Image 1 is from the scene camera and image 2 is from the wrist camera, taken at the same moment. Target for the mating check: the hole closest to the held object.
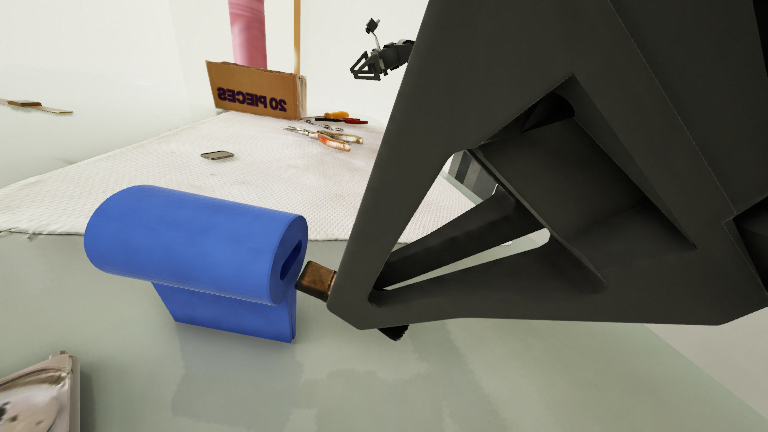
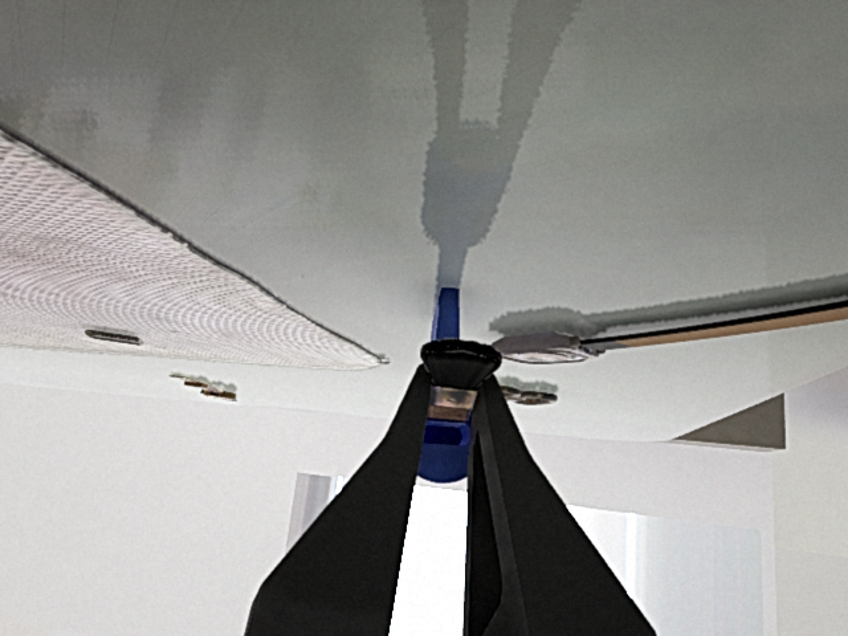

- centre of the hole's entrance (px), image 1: (292, 258)
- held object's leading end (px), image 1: (301, 272)
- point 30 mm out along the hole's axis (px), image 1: (384, 276)
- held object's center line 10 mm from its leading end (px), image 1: (329, 285)
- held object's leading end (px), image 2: (447, 415)
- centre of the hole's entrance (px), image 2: (443, 432)
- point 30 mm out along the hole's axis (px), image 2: (452, 427)
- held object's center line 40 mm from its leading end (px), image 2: (463, 347)
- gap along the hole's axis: 3 mm
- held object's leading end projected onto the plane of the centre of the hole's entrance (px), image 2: (446, 416)
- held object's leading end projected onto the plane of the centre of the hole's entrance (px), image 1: (291, 271)

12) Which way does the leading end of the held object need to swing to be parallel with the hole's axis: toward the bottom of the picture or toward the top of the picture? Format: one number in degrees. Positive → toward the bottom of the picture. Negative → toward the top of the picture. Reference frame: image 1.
+12

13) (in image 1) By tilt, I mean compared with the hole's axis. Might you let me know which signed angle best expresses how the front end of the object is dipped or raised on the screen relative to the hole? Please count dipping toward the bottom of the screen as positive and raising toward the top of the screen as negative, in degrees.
-12°

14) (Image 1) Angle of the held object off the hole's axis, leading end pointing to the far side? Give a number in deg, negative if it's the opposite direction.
-14

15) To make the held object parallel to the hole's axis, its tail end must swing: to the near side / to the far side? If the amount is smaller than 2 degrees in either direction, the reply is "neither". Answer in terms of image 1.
near side

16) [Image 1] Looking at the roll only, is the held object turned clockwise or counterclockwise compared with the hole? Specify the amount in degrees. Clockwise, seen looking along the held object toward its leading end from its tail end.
clockwise, 3 degrees

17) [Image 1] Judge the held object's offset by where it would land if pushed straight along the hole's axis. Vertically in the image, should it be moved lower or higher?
Higher

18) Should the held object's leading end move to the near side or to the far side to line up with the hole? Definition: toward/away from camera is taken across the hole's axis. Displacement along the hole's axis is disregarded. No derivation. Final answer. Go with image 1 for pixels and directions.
near side

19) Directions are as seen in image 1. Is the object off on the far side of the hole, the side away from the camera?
Yes

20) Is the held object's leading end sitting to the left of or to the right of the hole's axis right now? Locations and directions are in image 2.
right

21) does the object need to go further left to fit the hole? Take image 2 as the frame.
yes
